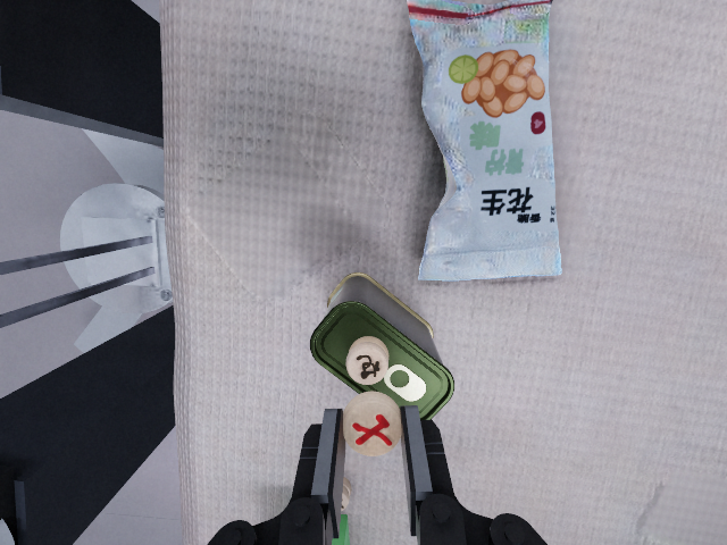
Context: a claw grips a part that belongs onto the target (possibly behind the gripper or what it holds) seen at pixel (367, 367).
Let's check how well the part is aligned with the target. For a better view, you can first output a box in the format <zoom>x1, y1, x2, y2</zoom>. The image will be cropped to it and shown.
<zoom>290, 280, 460, 450</zoom>
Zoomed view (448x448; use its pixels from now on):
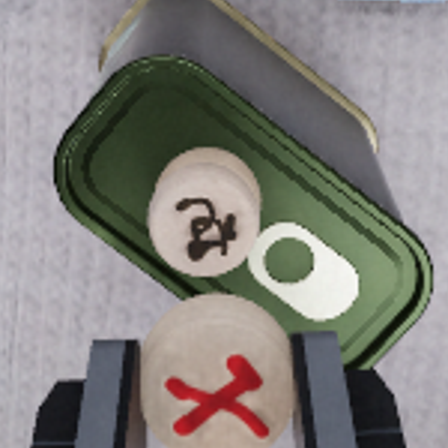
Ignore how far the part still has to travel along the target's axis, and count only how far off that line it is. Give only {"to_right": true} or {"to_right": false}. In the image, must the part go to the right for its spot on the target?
{"to_right": false}
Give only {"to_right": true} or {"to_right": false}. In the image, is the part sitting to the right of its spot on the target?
{"to_right": true}
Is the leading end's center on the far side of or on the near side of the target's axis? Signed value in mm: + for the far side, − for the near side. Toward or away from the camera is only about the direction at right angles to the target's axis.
-6
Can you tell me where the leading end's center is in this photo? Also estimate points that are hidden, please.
(217, 361)
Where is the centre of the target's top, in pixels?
(203, 229)
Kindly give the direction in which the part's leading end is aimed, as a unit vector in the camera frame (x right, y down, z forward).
[0.03, -0.13, 0.99]
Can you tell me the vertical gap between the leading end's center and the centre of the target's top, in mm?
58
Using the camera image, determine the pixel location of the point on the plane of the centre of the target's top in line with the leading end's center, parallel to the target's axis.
(218, 204)
